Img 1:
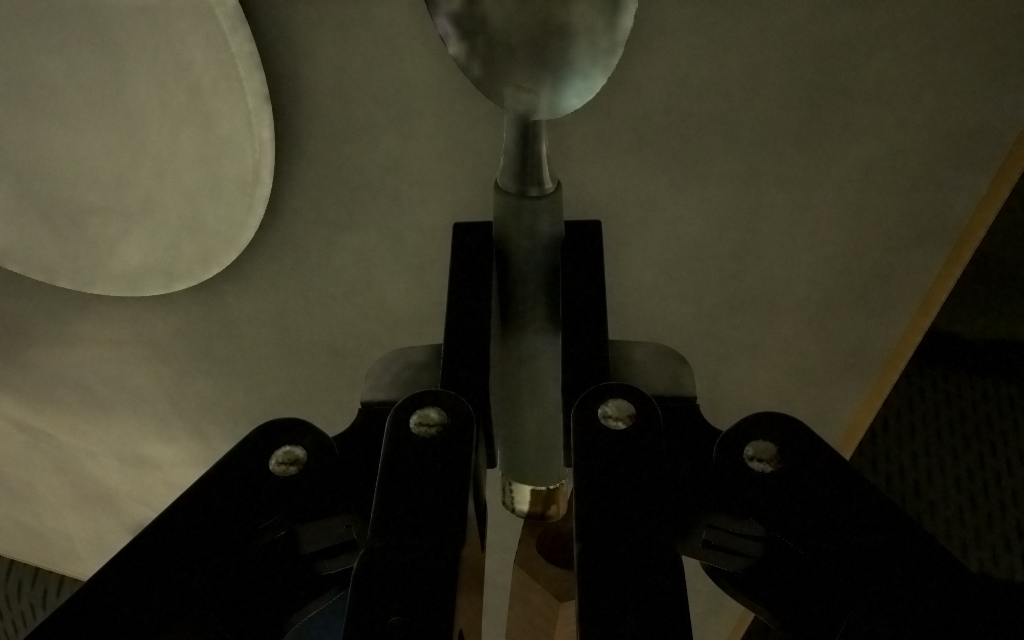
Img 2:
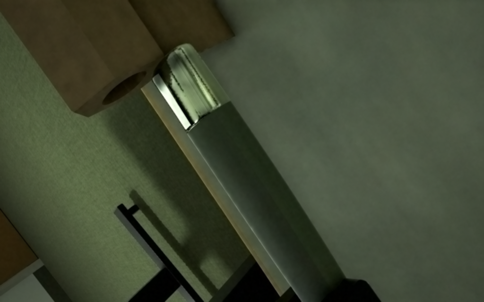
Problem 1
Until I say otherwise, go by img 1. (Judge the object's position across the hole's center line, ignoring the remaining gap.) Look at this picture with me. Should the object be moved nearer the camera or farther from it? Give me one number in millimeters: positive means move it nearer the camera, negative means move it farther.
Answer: +9 mm

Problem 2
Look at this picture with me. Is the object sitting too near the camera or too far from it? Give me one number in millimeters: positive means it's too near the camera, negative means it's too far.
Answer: -9 mm

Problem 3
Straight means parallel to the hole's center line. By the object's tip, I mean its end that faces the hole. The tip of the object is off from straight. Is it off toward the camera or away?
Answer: away

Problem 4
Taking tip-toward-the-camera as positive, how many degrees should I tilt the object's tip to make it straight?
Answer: 2.9 degrees

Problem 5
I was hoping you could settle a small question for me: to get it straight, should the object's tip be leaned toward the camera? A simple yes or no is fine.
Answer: Yes

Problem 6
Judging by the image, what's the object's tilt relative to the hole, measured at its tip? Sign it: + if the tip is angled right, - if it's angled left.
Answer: 4.3°

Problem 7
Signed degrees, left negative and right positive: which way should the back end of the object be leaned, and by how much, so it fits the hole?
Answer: +4.3°

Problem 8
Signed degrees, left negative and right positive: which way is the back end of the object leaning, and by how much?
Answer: -4.3°

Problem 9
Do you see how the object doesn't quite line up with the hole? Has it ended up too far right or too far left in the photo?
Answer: It's ended up too far left.
